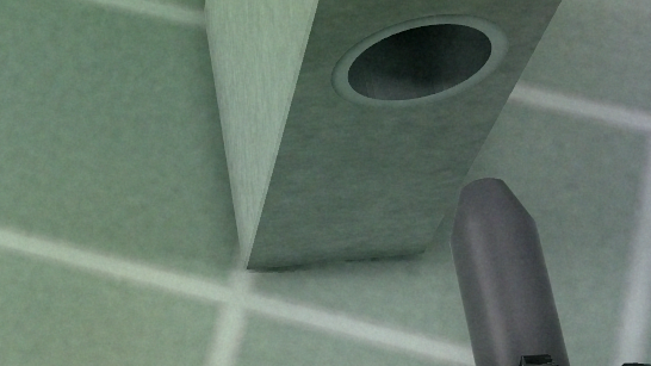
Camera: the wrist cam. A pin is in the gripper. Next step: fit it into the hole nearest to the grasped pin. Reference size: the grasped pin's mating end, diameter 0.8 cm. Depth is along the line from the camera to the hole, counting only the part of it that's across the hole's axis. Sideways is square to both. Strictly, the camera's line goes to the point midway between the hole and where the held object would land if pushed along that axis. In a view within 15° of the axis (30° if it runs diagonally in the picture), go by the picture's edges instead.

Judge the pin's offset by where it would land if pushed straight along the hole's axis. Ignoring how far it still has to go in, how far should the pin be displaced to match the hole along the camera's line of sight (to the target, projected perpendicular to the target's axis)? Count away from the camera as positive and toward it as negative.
-3.4 mm
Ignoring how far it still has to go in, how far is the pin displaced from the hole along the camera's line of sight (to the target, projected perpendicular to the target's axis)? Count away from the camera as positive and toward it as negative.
+3.4 mm
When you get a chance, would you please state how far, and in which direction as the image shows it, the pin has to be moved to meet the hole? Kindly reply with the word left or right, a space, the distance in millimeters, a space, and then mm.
left 3.2 mm
